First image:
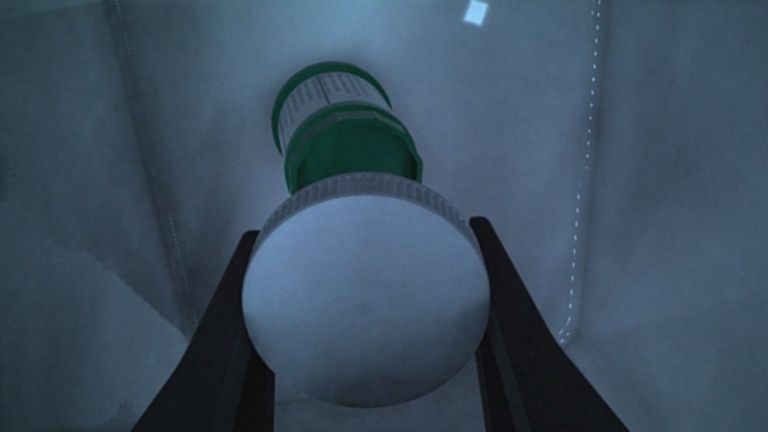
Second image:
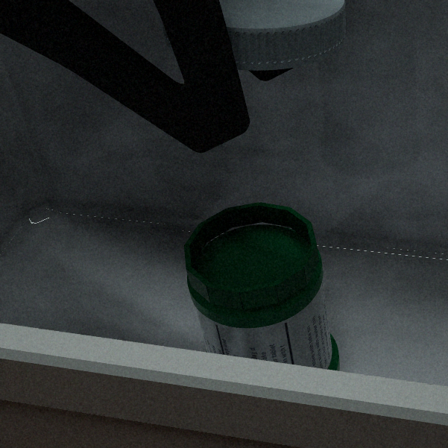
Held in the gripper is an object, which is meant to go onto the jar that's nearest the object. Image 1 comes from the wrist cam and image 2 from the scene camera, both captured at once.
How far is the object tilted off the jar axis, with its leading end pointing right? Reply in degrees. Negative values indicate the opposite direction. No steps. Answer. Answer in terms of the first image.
9
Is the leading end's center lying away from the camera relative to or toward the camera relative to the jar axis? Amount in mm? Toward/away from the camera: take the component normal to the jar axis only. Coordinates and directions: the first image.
9.4 mm toward
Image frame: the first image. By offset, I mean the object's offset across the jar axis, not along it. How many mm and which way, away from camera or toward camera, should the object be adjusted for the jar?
9.4 mm away from the camera.
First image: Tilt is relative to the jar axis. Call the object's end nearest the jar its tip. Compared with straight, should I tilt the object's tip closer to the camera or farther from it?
Closer to the camera.
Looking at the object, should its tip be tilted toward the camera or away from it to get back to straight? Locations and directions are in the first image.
toward
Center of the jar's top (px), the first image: (358, 182)
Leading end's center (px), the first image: (367, 282)
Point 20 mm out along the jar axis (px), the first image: (372, 216)
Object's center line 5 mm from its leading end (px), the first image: (366, 296)
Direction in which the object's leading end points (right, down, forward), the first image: [-0.02, -0.40, 0.92]
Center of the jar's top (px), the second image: (250, 245)
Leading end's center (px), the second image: (255, 35)
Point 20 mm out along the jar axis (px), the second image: (238, 185)
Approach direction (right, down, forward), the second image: [0.06, 0.75, 0.66]
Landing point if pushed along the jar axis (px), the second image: (287, 228)
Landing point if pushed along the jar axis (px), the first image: (324, 158)
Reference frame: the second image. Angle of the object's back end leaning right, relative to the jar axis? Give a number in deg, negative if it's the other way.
8
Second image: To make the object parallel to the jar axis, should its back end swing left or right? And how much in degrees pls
8° left
